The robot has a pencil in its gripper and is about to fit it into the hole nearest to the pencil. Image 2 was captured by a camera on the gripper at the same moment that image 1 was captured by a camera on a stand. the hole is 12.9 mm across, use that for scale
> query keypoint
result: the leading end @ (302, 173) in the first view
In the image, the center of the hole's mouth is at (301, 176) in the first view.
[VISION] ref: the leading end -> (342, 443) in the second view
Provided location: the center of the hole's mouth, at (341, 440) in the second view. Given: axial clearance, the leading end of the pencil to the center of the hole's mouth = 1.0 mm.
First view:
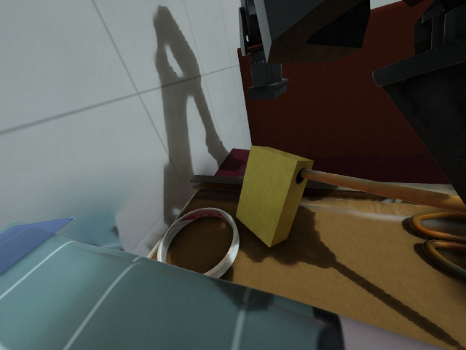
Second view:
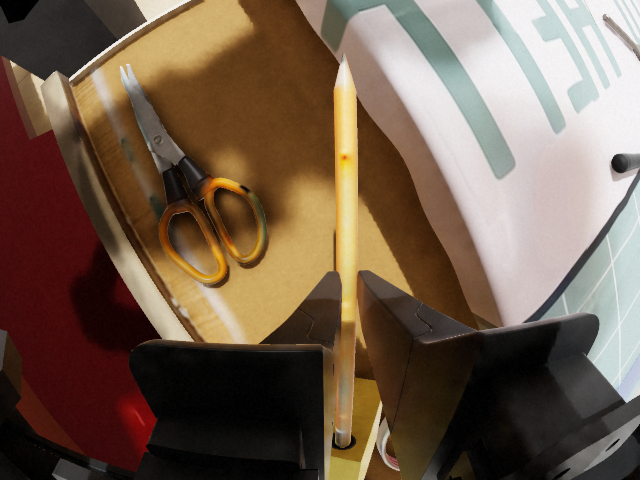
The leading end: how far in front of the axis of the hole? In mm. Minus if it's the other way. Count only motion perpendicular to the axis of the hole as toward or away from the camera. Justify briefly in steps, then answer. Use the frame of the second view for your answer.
The second view: leading end at (342, 443), hole at (341, 440)
The first view: leading end at (302, 173), hole at (301, 176)
Let g be the gap along the axis, d the offset away from the second view's camera, and s the offset to the right in the second view
s ≈ 0.7 mm
In the second view it looks -1.5 mm out along the axis: 0.75 g + 0.66 d = -1.5
In the first view it looks -2.8 mm across the axis (down is positive): 0.91 d + 0.43 s = -2.8
Solving: g = 1.0 mm, d = -3.4 mm
Answer: 3.4
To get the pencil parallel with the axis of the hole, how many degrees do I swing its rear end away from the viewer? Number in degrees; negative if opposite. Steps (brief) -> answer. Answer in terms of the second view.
If it were straight, the pencil would be seen about 48° from end-on
It's seen about 39° from end-on
Its rear end leans 48 - 39 = 9° toward the viewer, so its leading end points away from the viewer
Answer: 9
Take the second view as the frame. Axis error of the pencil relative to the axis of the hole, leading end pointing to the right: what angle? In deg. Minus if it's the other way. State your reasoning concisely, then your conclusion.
Leading end at (342, 443)
50 mm back along its center line: (345, 366)
If it were straight, that would be at (351, 357)
The difference has a component of 5.7 px to the left
At about 2.4 px/mm, that's 5.7 / 2.4 = 2.4 mm
Its rear end leans asin(2.4 / 50) = 3° that way, so its leading end points to the right
Answer: 3
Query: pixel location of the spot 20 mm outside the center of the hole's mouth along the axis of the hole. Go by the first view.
(325, 185)
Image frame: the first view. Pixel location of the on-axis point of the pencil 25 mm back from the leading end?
(336, 179)
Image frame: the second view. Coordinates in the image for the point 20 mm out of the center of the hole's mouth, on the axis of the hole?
(344, 410)
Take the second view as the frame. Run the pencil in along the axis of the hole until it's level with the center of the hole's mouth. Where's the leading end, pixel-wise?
(342, 444)
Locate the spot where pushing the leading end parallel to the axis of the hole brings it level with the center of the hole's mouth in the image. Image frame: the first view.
(301, 172)
